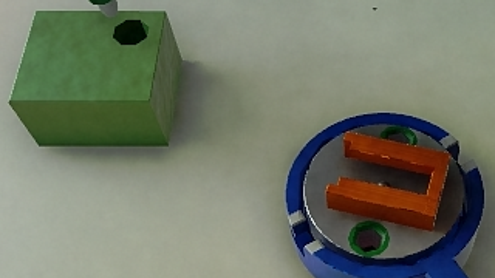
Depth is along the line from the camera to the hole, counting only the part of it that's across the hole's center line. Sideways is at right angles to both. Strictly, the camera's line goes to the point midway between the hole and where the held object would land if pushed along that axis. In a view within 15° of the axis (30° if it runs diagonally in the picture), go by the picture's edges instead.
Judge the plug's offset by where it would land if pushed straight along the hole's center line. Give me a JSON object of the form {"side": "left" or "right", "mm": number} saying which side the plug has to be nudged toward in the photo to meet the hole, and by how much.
{"side": "right", "mm": 4}
